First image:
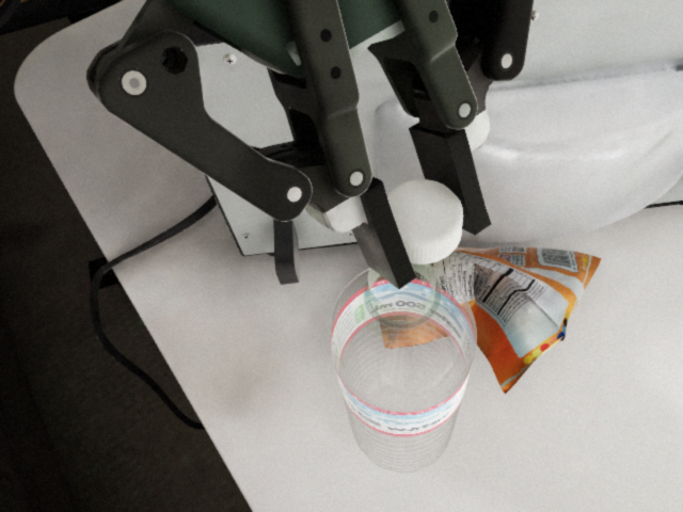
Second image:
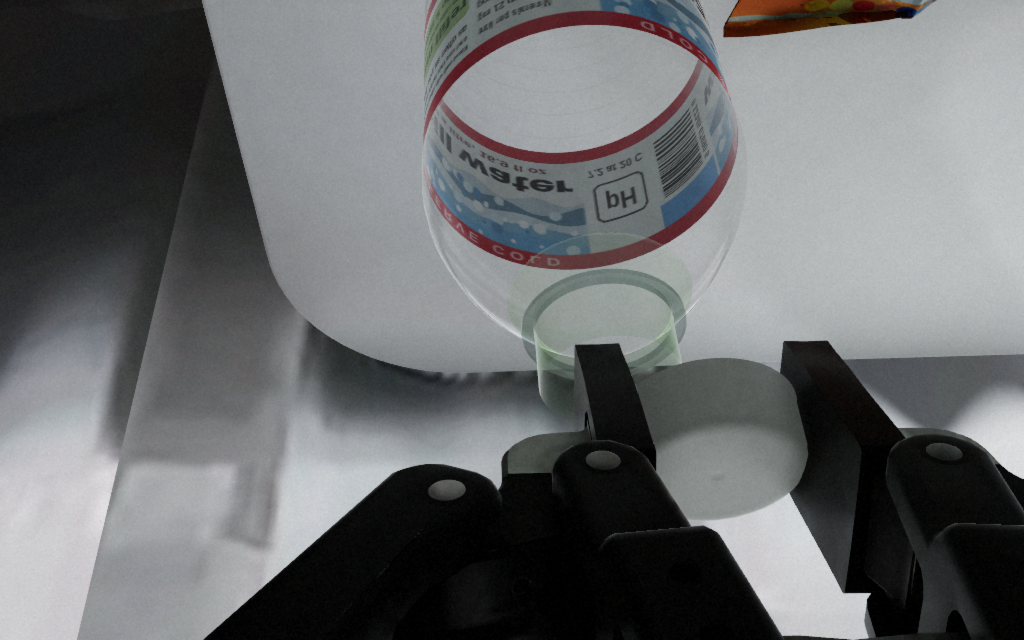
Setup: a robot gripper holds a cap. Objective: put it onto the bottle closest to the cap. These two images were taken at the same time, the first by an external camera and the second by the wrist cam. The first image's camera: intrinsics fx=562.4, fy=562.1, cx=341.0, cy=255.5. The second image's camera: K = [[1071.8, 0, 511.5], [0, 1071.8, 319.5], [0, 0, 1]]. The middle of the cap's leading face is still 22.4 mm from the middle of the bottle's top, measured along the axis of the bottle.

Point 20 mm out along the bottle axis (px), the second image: (616, 427)
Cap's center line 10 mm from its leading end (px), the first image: (421, 212)
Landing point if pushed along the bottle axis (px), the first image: (419, 262)
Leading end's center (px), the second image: (705, 414)
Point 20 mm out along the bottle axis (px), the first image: (401, 265)

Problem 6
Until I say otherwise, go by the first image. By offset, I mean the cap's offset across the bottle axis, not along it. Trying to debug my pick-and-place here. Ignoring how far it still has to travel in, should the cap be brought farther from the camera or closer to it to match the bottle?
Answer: Closer

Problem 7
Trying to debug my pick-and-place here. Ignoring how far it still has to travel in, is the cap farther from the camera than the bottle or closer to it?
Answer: Farther
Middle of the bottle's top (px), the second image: (604, 331)
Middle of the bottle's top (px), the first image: (401, 292)
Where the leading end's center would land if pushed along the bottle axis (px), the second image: (684, 306)
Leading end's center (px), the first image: (420, 229)
